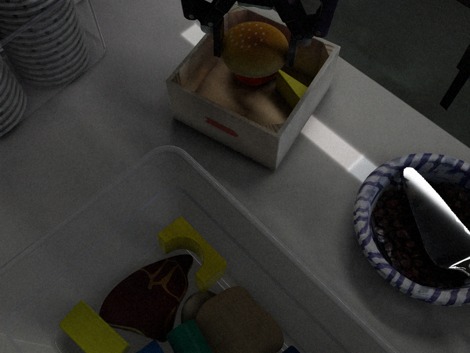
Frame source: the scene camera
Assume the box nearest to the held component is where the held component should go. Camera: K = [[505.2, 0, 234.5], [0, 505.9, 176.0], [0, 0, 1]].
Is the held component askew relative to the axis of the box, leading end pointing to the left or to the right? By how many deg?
0 degrees

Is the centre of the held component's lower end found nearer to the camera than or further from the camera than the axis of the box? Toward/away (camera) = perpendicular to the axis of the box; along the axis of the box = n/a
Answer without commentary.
further

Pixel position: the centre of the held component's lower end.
(254, 52)

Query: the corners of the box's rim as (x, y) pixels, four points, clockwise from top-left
(234, 3), (335, 47), (277, 133), (170, 80)

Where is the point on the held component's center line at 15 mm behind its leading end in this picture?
(254, 42)

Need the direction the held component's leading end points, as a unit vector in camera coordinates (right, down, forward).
[0.00, 0.49, 0.87]

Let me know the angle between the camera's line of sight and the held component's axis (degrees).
43 degrees

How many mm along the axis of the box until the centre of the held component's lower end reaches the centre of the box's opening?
10.5 mm

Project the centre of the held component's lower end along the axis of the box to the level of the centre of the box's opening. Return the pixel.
(254, 59)

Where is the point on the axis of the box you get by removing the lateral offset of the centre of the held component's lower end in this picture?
(254, 56)
